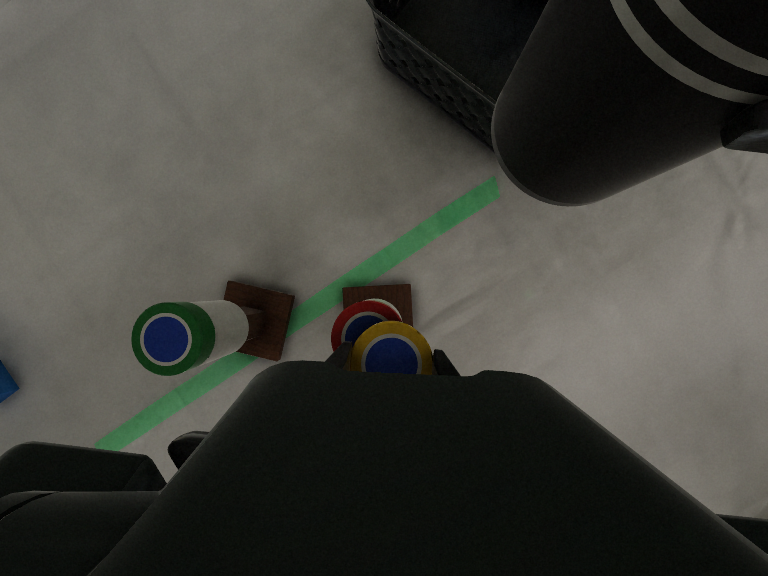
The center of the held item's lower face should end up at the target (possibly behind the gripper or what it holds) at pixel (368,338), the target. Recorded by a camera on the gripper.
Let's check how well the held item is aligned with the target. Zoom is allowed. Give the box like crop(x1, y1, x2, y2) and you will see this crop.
crop(280, 290, 470, 480)
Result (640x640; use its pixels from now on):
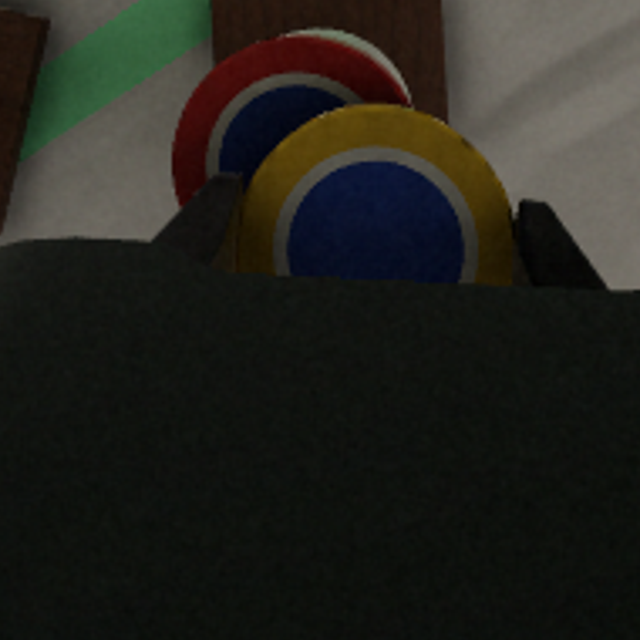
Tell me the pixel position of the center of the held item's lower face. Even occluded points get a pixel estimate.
[375, 234]
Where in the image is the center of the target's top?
[297, 164]
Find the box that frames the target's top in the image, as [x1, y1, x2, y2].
[170, 37, 424, 291]
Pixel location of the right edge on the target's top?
[426, 165]
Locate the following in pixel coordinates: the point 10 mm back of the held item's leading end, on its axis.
[375, 246]
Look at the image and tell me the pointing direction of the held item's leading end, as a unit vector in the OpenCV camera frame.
[0.02, 0.07, 1.00]
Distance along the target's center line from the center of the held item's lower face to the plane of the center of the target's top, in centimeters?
Hard to tell from nearly end-on: about 0.00 to 1.30 cm. A side view would help.
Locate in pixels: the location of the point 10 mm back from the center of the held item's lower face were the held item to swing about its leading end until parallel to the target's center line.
[374, 251]
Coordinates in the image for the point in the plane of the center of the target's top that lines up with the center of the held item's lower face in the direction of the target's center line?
[375, 229]
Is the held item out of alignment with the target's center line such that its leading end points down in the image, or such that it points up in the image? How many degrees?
down, 4.0°
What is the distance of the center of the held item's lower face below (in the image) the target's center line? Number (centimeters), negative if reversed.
1.02
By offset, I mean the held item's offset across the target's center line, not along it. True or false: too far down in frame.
True
